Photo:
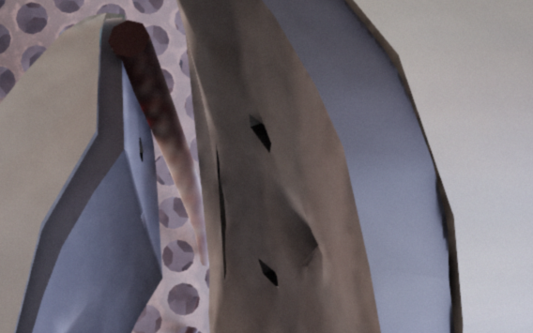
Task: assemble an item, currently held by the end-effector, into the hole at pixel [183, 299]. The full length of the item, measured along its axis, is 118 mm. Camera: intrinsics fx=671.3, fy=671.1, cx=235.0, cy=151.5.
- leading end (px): (206, 260)
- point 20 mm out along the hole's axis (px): (175, 316)
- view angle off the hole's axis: 12°
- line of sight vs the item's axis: 9°

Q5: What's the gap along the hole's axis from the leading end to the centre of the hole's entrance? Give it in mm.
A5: Can't tell exactly from nearly end-on: probably 0 to 13 mm. A look from the side would help.
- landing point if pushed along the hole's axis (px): (207, 257)

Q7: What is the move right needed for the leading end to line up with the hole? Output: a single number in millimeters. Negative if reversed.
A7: -6.0

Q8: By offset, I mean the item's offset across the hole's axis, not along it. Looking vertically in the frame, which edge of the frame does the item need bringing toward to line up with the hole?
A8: The bottom edge

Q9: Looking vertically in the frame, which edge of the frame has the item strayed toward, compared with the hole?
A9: The top edge

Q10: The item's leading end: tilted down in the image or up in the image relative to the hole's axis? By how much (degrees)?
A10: down, 16°

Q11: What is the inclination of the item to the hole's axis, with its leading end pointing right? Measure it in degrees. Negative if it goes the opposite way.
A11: 0
